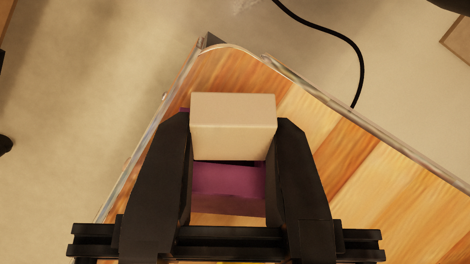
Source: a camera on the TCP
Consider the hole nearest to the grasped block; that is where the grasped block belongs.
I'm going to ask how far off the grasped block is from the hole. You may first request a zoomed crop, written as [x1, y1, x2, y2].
[160, 80, 310, 230]
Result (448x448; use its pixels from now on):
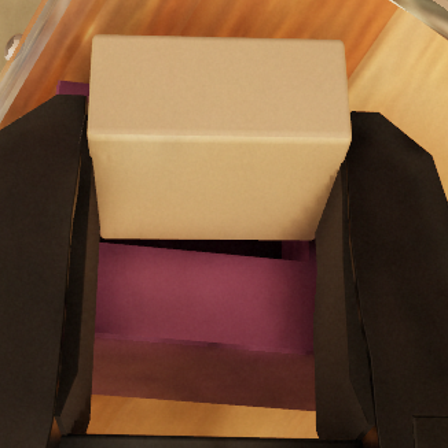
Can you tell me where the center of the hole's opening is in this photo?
[204, 206]
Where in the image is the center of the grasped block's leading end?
[207, 195]
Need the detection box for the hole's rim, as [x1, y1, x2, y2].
[93, 151, 309, 262]
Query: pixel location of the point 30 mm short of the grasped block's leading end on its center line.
[220, 89]
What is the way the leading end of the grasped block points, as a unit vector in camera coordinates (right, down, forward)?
[-0.06, 0.45, 0.89]
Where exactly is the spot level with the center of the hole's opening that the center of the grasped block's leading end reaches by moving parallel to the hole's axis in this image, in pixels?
[205, 205]
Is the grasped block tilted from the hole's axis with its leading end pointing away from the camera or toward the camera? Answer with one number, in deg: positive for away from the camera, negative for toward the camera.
8
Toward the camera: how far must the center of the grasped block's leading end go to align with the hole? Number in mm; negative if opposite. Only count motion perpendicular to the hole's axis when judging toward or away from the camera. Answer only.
0.2
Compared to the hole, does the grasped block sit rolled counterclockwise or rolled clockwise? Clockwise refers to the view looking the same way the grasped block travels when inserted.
counterclockwise
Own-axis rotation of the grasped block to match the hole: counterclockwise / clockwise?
clockwise
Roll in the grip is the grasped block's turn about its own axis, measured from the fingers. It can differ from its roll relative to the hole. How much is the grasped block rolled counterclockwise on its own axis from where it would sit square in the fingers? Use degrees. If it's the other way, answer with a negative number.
1
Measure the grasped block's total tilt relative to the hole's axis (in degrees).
9 deg
